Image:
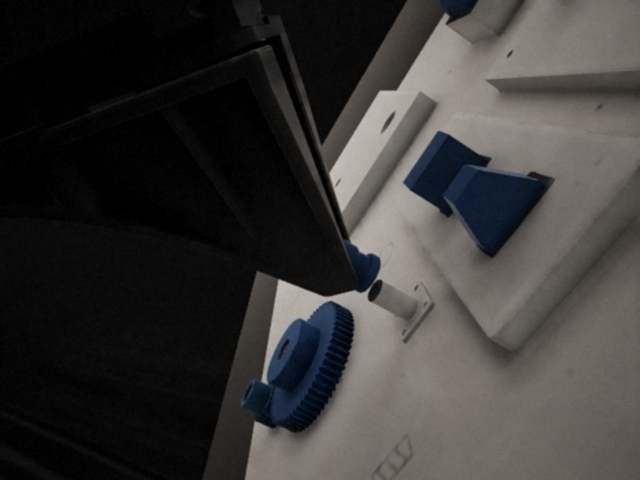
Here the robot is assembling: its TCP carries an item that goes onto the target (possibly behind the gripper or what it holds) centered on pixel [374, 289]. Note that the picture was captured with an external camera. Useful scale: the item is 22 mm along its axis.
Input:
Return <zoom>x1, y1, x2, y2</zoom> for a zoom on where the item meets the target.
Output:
<zoom>320, 230, 420, 330</zoom>
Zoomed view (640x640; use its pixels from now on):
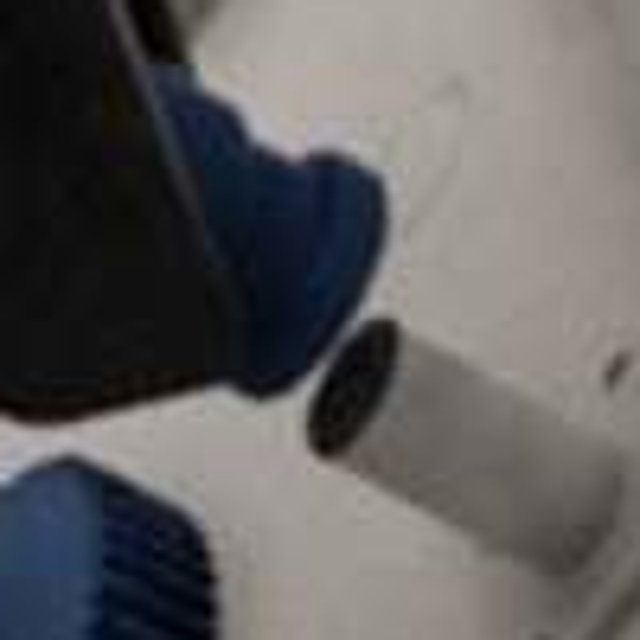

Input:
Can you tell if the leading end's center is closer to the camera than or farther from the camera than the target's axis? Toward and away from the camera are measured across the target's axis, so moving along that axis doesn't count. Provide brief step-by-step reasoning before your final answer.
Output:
Leading end at (317, 288), target at (346, 383)
Gap along the axis ≈ 3.2 mm
Pushed straight on, it lands at (366, 315)
Its miss has a component of 15.5 px farther from the camera
Scale that way ≈ 6.59 px/mm
Offset = 15.5 / 6.59 = 2.4 mm
Answer: farther
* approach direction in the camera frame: [0.86, 0.48, 0.19]
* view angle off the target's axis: 69°
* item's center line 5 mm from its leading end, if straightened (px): (241, 246)
